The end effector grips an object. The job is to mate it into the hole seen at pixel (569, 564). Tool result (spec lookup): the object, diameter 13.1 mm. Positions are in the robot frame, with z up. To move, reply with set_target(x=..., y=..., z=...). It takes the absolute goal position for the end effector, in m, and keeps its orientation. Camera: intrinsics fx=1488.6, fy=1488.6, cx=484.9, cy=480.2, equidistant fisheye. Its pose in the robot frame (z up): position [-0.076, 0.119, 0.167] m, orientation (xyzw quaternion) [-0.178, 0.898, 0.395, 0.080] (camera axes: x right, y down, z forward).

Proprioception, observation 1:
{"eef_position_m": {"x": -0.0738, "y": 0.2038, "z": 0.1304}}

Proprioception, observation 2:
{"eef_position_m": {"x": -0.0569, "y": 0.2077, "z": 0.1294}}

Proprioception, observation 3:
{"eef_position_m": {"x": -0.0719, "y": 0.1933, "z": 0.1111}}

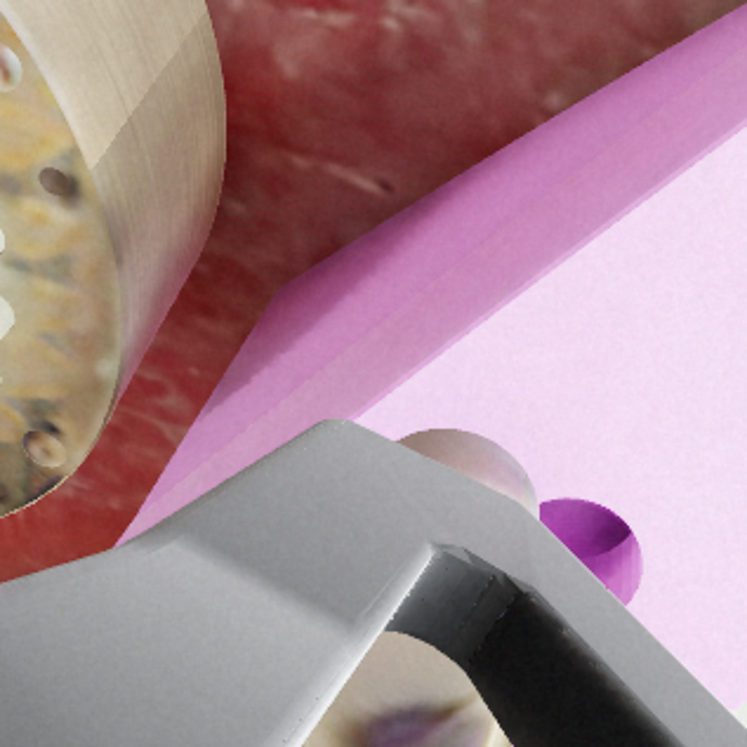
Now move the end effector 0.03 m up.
set_target(x=-0.0719, y=0.1933, z=0.1411)

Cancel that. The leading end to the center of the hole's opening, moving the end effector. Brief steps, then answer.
Now at {"x": -0.0719, "y": 0.1933, "z": 0.1111}
Move by {"x": -0.0124, "y": 0.0310, "z": -0.0265}
x: -0.0719 - 0.0124 = -0.0843
y: 0.1933 + 0.0310 = 0.2243
z: 0.1111 - 0.0265 = 0.0846
So: set_target(x=-0.0843, y=0.2243, z=0.0846)

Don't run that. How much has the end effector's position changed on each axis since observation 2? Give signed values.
{"x": -0.0150, "y": -0.0144, "z": -0.0183}
